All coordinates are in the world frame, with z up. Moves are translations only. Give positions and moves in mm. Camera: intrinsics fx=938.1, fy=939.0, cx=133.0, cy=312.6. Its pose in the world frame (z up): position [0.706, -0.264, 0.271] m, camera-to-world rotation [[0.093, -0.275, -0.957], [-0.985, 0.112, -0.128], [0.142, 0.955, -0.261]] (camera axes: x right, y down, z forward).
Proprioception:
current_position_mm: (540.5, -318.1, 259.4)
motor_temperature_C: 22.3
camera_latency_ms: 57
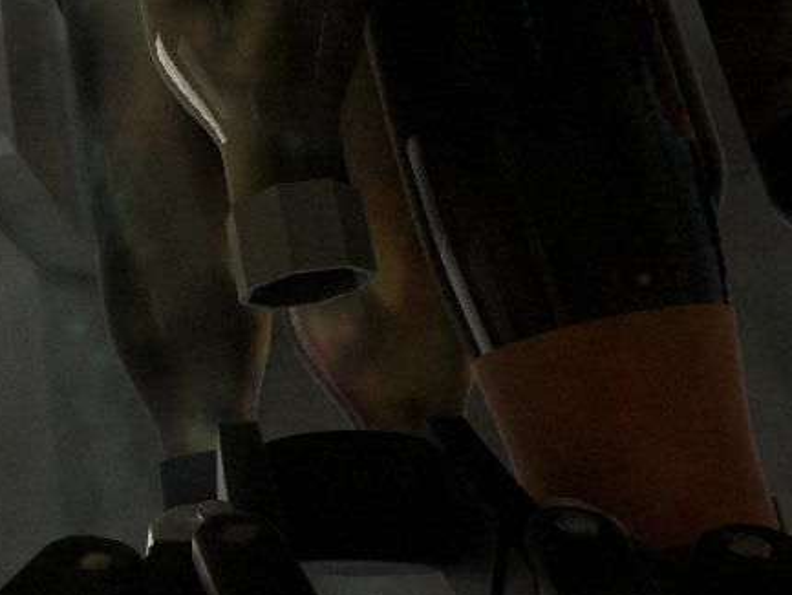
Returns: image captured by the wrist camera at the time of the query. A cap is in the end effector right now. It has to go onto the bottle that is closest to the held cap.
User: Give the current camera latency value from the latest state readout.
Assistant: 57 ms
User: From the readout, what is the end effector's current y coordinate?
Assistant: -318.1
